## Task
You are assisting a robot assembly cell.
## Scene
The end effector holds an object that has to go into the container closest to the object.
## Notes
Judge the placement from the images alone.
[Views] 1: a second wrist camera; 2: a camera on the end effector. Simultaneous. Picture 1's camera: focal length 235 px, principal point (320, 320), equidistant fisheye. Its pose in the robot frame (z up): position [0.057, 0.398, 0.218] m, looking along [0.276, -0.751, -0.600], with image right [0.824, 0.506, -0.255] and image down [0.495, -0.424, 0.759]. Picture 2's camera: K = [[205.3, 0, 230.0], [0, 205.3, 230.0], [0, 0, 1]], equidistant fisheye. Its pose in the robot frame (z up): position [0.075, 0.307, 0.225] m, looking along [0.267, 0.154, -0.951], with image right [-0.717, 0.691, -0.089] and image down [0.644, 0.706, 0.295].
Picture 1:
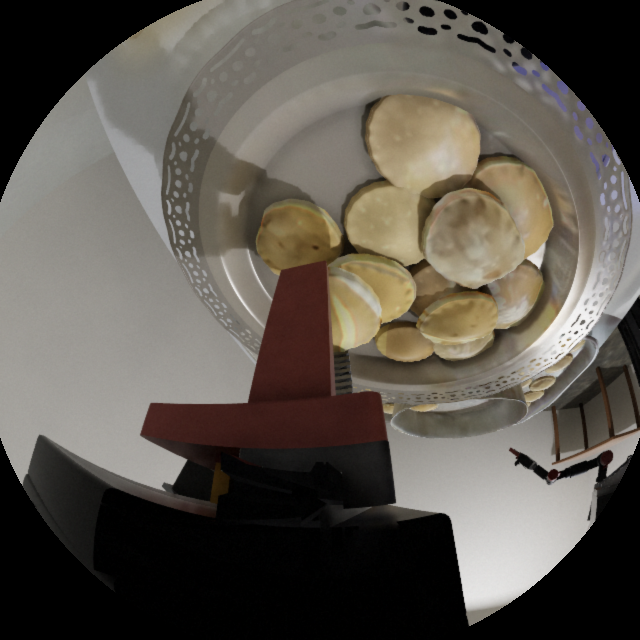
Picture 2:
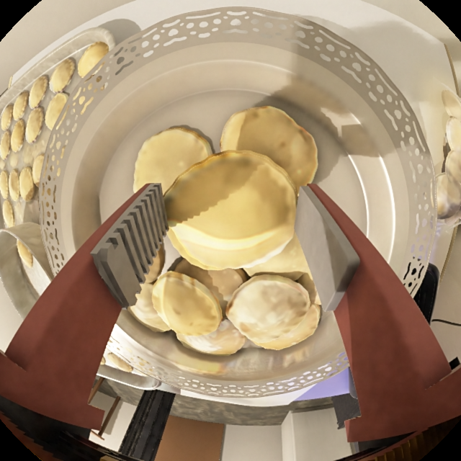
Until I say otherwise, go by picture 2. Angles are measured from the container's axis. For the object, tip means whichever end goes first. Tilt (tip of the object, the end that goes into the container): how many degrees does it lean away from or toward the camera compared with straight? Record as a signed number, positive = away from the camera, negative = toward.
-4°
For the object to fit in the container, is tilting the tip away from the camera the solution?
Yes
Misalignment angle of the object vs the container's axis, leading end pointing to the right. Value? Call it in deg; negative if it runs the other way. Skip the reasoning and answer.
-5
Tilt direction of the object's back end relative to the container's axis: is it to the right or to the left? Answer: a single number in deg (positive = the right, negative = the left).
5
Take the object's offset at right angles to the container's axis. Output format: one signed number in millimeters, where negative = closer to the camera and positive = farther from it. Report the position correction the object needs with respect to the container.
23.0
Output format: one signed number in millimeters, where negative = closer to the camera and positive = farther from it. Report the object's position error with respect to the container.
-23.0
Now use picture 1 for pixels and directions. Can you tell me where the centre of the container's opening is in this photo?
(381, 296)
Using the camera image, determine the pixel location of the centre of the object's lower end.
(332, 315)
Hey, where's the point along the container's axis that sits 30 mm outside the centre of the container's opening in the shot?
(375, 341)
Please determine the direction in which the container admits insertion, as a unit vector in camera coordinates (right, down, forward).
[0.25, -0.76, 0.60]
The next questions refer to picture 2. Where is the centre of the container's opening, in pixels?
(221, 247)
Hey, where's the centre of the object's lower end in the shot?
(229, 214)
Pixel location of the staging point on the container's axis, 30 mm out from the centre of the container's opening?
(211, 275)
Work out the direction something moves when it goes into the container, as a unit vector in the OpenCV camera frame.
[0.09, -0.29, 0.95]
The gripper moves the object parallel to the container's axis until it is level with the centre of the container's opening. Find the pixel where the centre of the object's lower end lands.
(233, 205)
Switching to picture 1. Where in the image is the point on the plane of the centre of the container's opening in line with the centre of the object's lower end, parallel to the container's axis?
(340, 287)
